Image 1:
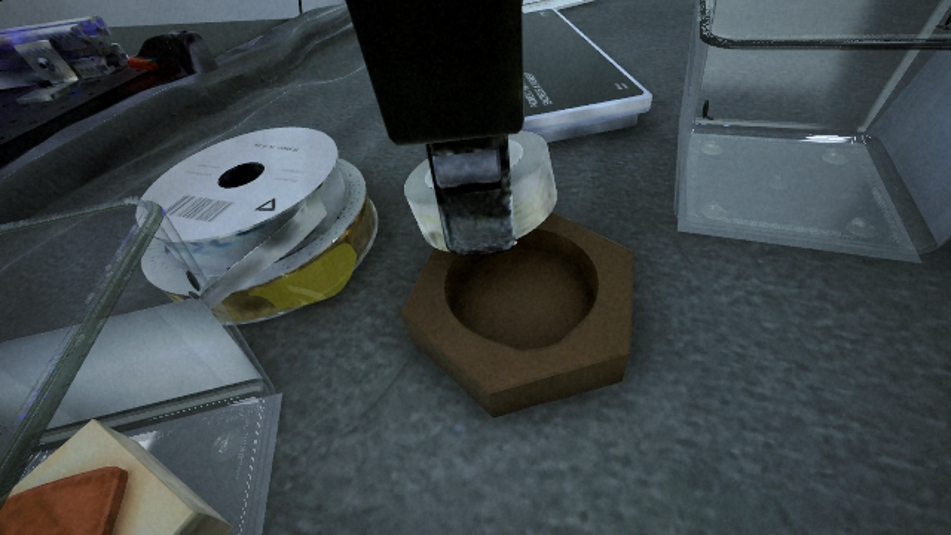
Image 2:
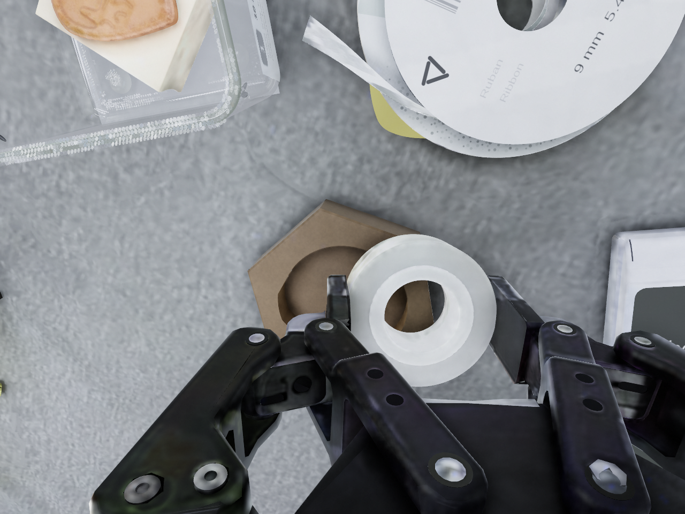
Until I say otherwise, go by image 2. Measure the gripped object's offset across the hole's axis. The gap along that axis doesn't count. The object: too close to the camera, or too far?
Too close
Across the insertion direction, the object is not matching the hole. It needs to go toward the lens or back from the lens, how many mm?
Back from the lens, 11.2 mm.
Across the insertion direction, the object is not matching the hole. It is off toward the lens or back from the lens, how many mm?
Toward the lens, 11.2 mm.
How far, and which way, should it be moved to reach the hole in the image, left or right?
27.0 mm left
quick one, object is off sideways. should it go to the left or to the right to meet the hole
to the left
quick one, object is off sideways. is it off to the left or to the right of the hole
to the right
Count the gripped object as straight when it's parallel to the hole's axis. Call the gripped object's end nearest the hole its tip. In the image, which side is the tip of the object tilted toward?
Left
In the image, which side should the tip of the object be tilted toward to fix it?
Right
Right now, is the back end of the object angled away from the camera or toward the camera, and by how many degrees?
Toward the camera, 10.9 degrees
